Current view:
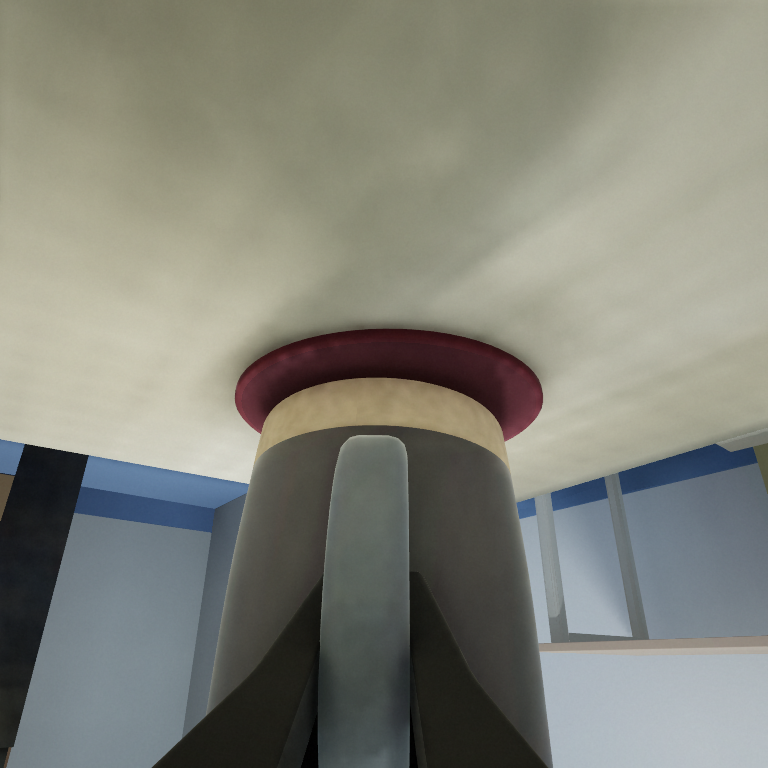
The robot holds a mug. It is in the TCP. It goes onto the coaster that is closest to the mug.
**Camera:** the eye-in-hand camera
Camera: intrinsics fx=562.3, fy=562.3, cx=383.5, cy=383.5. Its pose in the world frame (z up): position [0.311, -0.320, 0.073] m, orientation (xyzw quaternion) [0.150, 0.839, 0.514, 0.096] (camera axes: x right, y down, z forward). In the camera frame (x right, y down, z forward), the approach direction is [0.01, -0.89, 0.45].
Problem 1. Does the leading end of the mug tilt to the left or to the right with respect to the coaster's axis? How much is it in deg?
0.6° right
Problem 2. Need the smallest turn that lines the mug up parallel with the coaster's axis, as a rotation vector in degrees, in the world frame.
[-5, 1, 0]
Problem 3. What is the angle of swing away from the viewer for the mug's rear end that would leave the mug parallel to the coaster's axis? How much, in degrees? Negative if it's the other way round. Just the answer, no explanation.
5.5
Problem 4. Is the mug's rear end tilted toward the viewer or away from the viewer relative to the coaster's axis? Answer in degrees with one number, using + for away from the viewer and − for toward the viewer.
-5.5
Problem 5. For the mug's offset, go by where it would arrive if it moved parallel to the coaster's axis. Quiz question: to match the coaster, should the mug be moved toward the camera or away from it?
Toward it
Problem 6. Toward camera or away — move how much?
7.2 mm toward the camera.
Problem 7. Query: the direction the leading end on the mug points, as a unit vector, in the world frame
[0.02, 0.09, -1.00]
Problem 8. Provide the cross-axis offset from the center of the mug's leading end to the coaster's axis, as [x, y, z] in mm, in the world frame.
[-4.1, -6.2, 0.0]
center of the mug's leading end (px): (383, 440)
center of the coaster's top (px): (388, 415)
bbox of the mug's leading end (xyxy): [263, 375, 502, 485]
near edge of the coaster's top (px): (389, 335)
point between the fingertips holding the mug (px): (373, 594)
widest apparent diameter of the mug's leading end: 239 px
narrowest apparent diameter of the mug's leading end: 110 px
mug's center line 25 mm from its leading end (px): (381, 518)
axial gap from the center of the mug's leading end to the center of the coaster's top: 5.4 mm
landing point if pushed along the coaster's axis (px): (383, 424)
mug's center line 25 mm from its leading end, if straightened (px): (382, 520)
